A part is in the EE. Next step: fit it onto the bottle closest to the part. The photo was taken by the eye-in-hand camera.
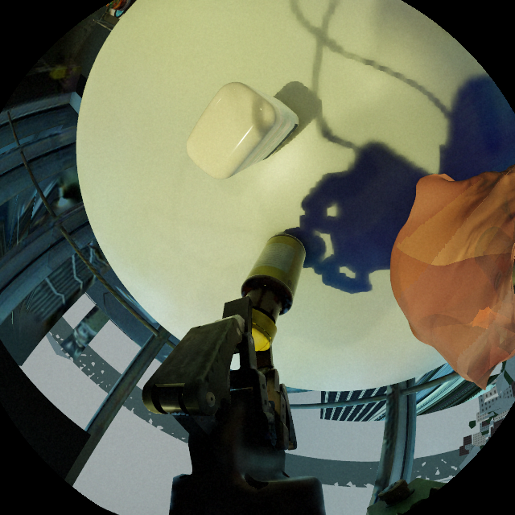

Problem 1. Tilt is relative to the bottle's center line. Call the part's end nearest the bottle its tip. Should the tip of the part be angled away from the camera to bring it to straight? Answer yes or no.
yes
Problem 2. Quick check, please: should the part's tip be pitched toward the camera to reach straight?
No
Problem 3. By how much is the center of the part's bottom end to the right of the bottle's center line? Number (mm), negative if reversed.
-0.1
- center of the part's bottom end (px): [254, 322]
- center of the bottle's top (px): [256, 318]
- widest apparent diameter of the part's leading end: 47 px
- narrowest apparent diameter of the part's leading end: 23 px
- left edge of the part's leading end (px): [234, 311]
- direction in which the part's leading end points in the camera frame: [0.42, -0.58, 0.70]
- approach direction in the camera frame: [0.33, -0.57, 0.76]
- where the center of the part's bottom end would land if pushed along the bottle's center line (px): [256, 320]
